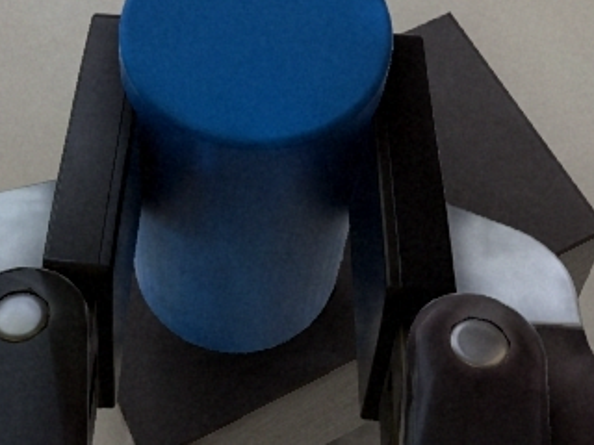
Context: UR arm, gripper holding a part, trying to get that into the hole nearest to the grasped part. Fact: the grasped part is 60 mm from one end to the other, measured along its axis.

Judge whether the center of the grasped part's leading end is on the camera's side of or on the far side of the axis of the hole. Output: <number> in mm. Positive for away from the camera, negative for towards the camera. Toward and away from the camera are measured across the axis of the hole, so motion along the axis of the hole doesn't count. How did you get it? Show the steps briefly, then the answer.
Leading end at (236, 254), hole at (241, 254)
Gap along the axis ≈ 9.0 mm
Pushed straight in, it lands at (238, 279)
Its miss has a component of 25.0 px towards the camera
Scale that way ≈ 6.39 px/mm
Offset = 25.0 / 6.39 = 3.9 mm
Answer: -3.9
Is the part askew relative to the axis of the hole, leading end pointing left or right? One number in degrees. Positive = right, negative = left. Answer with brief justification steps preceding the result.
Leading end at (236, 254)
50 mm back along its center line: (252, 73)
If it were straight, that would be at (219, 73)
The difference has a component of 32.7 px right
At about 8.9 px/mm, that's 32.7 / 8.9 = 3.7 mm
Its back end leans asin(3.7 / 50) = 4° that way, so its leading end points left
Answer: -4
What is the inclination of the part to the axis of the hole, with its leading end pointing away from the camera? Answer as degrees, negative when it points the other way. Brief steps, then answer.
If it were straight, the part would be seen about 23° from end-on
It's seen about 23° from end-on
Its back end leans 23 - 23 = 0°
Answer: 0
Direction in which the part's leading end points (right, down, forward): [-0.02, 0.62, 0.78]
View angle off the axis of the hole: 23 degrees
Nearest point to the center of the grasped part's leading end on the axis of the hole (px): (238, 229)
